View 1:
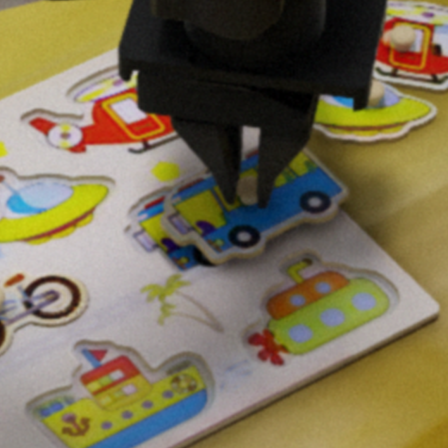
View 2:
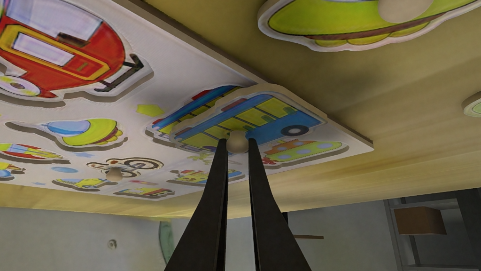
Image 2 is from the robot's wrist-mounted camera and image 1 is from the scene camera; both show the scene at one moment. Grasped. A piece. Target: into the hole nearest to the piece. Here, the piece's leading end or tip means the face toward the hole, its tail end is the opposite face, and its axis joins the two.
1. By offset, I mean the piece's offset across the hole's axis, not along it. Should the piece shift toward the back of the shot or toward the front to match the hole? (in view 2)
Toward the back
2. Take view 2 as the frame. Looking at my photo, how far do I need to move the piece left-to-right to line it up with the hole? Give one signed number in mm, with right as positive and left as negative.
-13.9 mm
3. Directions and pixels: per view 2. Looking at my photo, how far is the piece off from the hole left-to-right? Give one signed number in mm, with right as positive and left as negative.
+13.9 mm
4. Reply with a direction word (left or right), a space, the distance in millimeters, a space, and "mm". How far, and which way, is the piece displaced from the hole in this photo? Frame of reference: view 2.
right 13.9 mm
